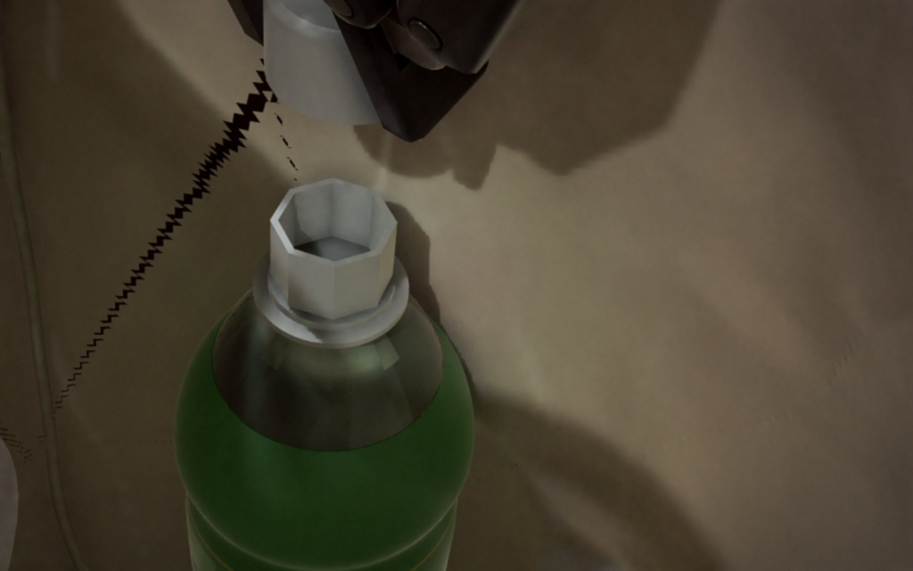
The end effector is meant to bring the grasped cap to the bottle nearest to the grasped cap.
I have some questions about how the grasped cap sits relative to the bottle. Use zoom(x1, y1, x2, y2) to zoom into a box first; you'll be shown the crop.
zoom(140, 0, 550, 410)
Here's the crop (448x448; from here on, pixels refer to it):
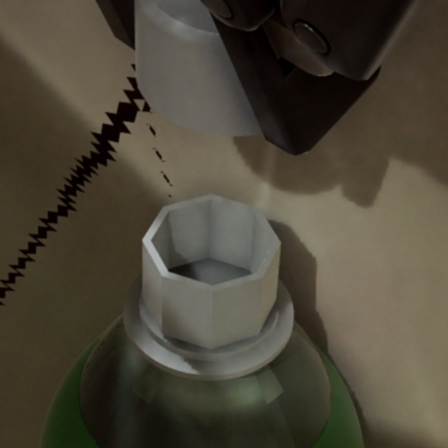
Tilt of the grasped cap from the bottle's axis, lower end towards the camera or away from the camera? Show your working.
If it were straight, the grasped cap would be seen about 51° from end-on
It's seen about 50° from end-on
Its tail end leans 51 - 50 = 1° towards the camera, so its lower end points away from the camera
Answer: away
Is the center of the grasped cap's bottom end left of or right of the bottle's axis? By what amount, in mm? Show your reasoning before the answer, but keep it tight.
Lower end at [228, 73], bottle at [212, 241]
Gap along the axis ≈ 34.7 mm
Pushed straight on, it lands at [220, 225]
Its miss has a component of 7.4 px right
Scale that way ≈ 5.57 px/mm
Offset = 7.4 / 5.57 = 1.3 mm
Answer: right, 1.3 mm
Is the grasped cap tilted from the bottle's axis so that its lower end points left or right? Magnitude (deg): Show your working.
Lower end at [228, 73]
10 mm back along its center line: [230, 25]
If it were straight, that would be at [230, 24]
The difference has a component of 0.0 px right
At about 6.34 px/mm, that's 0.0 / 6.34 = 0.0 mm
Its tail end leans asin(0.0 / 10) = 0° that way
Answer: 0°
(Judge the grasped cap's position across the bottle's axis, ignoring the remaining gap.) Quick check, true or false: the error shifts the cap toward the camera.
False
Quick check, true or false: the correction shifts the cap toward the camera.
True
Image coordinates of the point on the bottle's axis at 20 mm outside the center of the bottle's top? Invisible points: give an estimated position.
[216, 157]
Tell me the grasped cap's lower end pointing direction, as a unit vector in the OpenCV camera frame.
[-0.10, 0.65, 0.75]
